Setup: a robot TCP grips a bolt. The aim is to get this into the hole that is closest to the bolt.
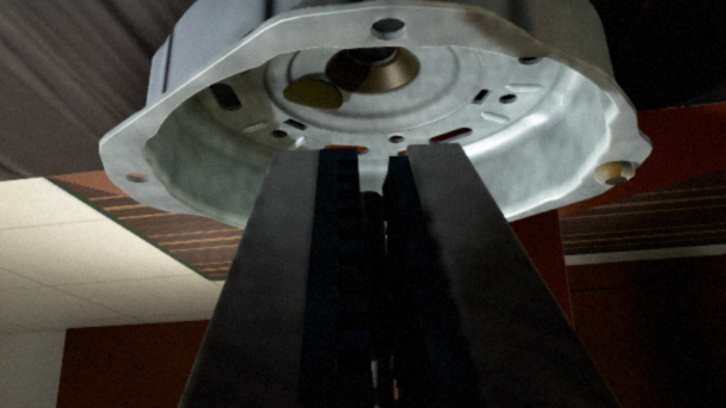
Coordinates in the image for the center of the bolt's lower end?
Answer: (366, 194)
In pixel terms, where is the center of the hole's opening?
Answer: (388, 29)
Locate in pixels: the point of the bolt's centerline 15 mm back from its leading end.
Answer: (373, 315)
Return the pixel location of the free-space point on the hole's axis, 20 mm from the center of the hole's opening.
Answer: (395, 171)
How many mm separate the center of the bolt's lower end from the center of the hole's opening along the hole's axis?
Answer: 21 mm
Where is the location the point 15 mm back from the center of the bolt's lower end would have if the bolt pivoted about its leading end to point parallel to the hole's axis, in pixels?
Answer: (370, 313)
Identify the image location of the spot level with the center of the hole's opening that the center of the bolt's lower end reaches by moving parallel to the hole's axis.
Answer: (362, 52)
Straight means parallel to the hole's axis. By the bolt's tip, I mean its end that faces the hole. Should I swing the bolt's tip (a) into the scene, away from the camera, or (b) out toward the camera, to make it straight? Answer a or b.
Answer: a
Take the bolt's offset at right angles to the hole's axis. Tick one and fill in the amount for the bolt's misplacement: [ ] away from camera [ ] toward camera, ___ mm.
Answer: Away from camera, 5 mm
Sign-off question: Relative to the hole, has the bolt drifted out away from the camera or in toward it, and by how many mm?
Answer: Out away from the camera, 5 mm
